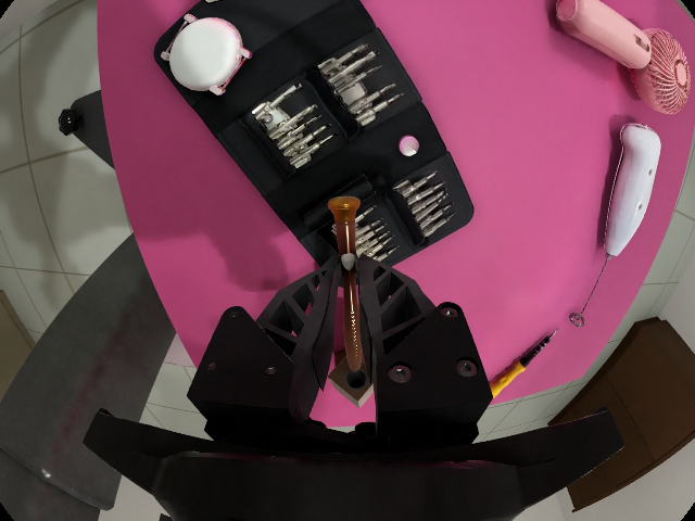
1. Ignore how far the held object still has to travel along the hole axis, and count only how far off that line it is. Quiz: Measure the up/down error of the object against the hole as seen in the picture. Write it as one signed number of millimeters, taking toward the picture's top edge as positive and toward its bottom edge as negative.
+4.7 mm
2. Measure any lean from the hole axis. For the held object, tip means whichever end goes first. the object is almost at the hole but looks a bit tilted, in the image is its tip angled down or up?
its tip is angled down.
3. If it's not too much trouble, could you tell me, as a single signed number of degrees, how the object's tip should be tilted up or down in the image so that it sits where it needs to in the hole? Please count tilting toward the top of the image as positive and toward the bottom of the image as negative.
+33.7°
